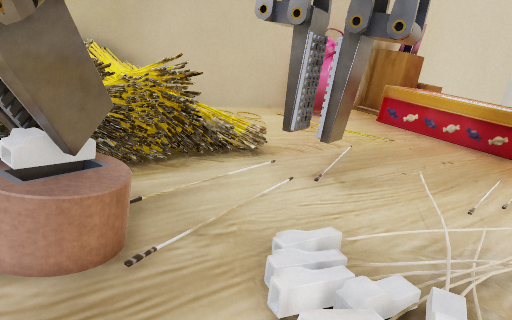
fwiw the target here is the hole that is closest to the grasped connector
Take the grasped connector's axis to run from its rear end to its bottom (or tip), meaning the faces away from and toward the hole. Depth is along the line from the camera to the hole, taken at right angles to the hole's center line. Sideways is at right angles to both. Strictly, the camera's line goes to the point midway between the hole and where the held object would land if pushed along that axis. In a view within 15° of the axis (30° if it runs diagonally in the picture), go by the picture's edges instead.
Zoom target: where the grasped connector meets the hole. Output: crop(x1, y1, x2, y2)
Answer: crop(0, 70, 180, 250)
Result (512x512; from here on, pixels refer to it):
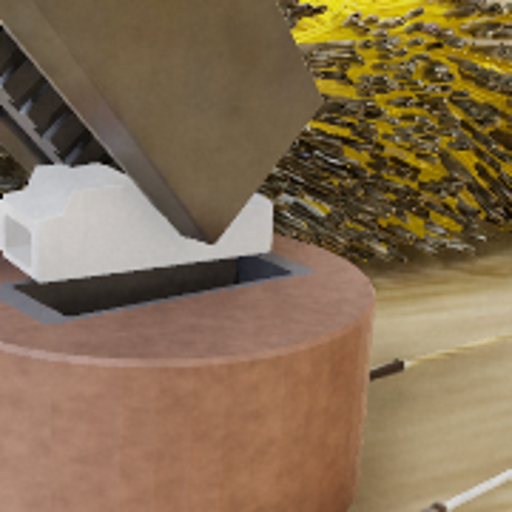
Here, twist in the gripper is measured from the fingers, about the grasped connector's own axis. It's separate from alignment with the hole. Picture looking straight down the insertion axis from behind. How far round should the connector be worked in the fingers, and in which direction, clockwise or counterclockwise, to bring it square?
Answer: 19° counterclockwise
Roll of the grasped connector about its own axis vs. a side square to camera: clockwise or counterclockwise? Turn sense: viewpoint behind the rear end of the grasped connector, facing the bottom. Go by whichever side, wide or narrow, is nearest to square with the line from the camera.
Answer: Counterclockwise
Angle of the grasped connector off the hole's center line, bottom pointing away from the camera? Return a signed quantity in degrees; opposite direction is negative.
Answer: 0
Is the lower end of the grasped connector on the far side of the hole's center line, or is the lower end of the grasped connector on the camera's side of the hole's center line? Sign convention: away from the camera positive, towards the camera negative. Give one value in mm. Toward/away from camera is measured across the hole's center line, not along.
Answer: 6.7
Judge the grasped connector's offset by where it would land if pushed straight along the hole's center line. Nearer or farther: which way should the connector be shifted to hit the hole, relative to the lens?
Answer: Nearer
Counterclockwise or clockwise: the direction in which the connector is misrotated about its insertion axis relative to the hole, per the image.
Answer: clockwise
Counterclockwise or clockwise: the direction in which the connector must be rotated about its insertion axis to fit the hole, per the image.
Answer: counterclockwise
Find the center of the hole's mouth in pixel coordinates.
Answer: (162, 279)
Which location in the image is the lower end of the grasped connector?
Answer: (144, 254)
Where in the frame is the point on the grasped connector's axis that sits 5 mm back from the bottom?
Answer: (144, 214)
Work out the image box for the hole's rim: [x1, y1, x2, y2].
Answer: [9, 248, 295, 317]
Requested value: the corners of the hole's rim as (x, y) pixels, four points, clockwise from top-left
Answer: (9, 286), (239, 248), (295, 273), (67, 317)
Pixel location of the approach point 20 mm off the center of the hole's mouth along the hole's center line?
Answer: (169, 106)
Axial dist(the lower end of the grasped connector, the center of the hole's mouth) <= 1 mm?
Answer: Yes
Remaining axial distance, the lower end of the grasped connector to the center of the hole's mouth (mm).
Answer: 0.6 mm
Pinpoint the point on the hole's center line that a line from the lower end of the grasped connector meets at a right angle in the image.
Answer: (162, 274)
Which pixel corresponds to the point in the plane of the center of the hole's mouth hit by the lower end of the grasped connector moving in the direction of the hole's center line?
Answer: (143, 259)
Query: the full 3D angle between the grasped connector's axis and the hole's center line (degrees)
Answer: 1°
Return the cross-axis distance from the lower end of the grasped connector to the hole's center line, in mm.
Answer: 7.0 mm
